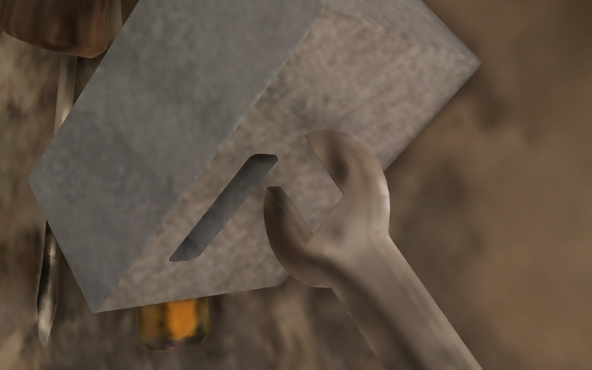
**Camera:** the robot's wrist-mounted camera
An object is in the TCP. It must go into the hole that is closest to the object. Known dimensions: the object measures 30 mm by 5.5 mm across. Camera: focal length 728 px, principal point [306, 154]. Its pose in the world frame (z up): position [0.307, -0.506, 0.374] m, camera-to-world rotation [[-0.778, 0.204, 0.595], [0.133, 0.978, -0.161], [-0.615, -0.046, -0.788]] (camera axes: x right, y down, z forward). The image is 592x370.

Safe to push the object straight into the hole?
No. Tilt the object's rear end 4° farther from the camera, pivoting on its leading end. Roll it 4° clockwise, as seen from its rear end. Shift the object 17.4 mm left and 6.1 mm farther from the camera. Then push it straight in.
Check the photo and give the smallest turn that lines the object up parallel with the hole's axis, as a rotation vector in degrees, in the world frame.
[-4, -2, -1]
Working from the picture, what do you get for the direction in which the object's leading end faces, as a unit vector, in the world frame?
[0.56, -0.83, -0.07]
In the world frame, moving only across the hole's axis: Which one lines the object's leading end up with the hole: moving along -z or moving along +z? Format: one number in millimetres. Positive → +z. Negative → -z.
+4.3
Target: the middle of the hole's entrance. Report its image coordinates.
[222, 210]
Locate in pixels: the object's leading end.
[292, 161]
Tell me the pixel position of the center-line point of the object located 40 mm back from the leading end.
[405, 322]
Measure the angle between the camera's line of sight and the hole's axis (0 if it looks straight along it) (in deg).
63°
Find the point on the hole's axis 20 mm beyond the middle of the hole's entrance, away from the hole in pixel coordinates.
[271, 286]
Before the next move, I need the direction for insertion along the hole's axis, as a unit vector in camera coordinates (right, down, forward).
[-0.53, -0.71, 0.46]
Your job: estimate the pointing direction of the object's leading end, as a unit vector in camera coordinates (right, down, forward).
[-0.50, -0.69, 0.52]
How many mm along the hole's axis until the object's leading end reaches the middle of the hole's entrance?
2.9 mm
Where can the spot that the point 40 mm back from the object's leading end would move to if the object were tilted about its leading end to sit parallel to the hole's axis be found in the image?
[410, 324]
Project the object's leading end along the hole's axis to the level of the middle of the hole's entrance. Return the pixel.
[284, 151]
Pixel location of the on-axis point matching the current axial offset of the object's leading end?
[229, 220]
